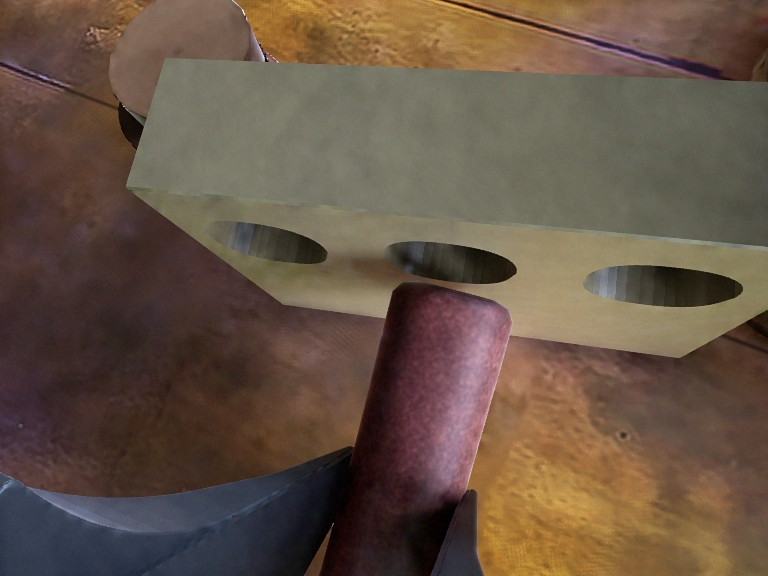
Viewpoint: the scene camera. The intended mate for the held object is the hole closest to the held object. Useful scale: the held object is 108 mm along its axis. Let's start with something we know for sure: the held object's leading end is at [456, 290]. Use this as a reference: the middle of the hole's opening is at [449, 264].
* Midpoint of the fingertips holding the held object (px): [408, 476]
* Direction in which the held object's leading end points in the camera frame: [0.25, -0.97, -0.01]
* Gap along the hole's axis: 5.9 mm
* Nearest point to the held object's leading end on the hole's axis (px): [445, 286]
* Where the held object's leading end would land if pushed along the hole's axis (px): [459, 269]
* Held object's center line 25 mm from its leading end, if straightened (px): [442, 384]
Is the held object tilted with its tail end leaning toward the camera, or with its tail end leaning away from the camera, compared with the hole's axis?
Away
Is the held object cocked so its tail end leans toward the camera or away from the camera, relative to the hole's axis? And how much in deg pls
Away, 14°
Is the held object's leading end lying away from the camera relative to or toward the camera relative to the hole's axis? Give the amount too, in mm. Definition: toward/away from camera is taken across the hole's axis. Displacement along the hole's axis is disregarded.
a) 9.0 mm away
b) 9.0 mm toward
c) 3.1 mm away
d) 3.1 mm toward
c
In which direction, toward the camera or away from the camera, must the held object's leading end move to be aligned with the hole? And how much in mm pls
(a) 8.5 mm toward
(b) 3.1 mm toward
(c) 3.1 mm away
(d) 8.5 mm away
b
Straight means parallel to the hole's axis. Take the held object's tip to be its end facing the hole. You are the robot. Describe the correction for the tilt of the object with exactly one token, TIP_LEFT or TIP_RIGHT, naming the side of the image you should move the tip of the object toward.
TIP_LEFT
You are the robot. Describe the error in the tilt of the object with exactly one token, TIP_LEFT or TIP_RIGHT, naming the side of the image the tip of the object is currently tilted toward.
TIP_RIGHT
